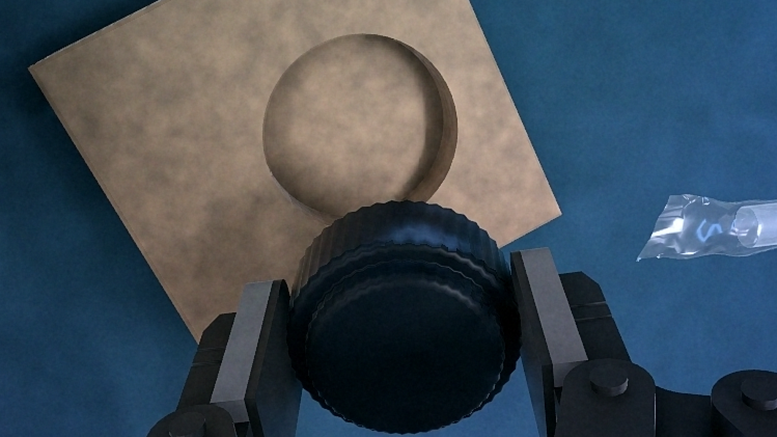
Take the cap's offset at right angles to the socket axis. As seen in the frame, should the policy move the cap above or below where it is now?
Above

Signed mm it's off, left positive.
-1.6 mm

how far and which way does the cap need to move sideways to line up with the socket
1.6 mm left

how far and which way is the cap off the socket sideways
1.6 mm right

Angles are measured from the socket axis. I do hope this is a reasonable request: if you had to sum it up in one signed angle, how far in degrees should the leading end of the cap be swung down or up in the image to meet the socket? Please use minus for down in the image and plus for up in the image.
-13.7°

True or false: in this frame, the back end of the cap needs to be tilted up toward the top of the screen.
True

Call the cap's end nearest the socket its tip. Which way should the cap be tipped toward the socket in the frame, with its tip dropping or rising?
dropping

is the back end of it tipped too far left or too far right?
left

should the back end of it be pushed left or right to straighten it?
right
